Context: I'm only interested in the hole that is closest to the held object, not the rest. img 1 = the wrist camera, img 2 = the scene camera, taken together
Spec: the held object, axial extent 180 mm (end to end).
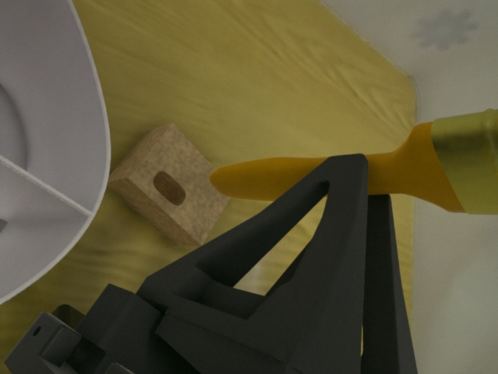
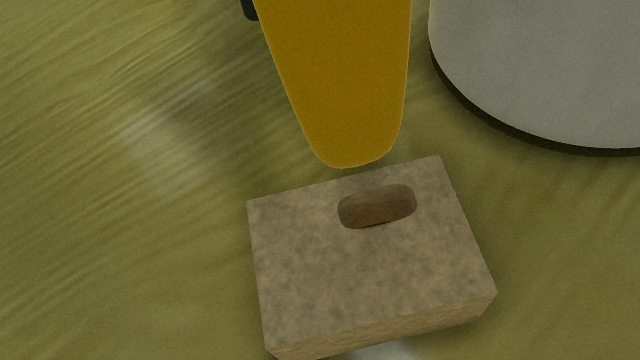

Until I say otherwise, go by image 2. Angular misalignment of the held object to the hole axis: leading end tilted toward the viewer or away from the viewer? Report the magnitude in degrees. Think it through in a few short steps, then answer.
If it were straight, the held object would be seen about 34° from end-on
It's seen about 36° from end-on
Its back end leans 36 - 34 = 2° away from the viewer, so its leading end points toward the viewer
Final answer: toward, 2°
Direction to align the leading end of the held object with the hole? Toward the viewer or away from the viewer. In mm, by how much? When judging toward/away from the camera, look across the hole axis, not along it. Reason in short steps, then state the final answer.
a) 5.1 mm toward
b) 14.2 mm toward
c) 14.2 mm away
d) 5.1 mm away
Image 2: leading end at (357, 158), hole at (376, 206)
Image 1: leading end at (215, 183), hole at (169, 188)
Let g be the gap along the axis, d the offset away from image 2's camera, and s the offset to the right in image 2
s ≈ -4.0 mm
In image 2 it looks 10.3 mm out along the axis: 0.46 g + 0.89 d + 0.03 s = 10.3
In image 1 it looks 22.7 mm out along the axis: 0.53 g - 0.74 d - 0.42 s = 22.7
Solving: g = 32.5 mm, d = -5.1 mm
Final answer: d
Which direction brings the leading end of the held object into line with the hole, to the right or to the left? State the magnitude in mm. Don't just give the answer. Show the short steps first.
Leading end at (357, 158), hole at (376, 206)
Gap along the axis ≈ 32.7 mm
Pushed straight in, it lands at (363, 223)
Its miss has a component of 14.1 px to the left
Scale that way ≈ 3.57 px/mm
Offset = 14.1 / 3.57 = 3.9 mm
Final answer: right, 3.9 mm
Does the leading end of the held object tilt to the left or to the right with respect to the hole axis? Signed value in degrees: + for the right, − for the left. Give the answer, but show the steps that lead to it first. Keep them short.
Leading end at (357, 158)
30 mm back along its center line: (341, 49)
If it were straight, that would be at (348, 53)
The difference has a component of 7.1 px to the left
At about 6.33 px/mm, that's 7.1 / 6.33 = 1.1 mm
Its back end leans asin(1.1 / 30) = 2° that way, so its leading end points to the right
Final answer: 2
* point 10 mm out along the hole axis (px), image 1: (179, 187)
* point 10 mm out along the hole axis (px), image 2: (376, 188)
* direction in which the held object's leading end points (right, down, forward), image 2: [0.16, 0.54, 0.83]
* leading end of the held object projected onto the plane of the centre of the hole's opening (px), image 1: (179, 188)
